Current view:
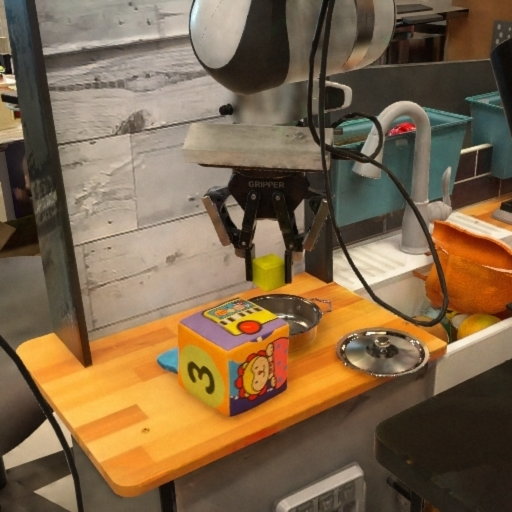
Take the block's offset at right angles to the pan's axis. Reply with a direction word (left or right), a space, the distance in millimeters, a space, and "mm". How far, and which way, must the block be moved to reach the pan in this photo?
right 8 mm
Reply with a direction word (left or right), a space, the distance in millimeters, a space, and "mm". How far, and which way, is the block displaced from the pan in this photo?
left 8 mm
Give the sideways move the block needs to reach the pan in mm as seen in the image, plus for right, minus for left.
+8 mm
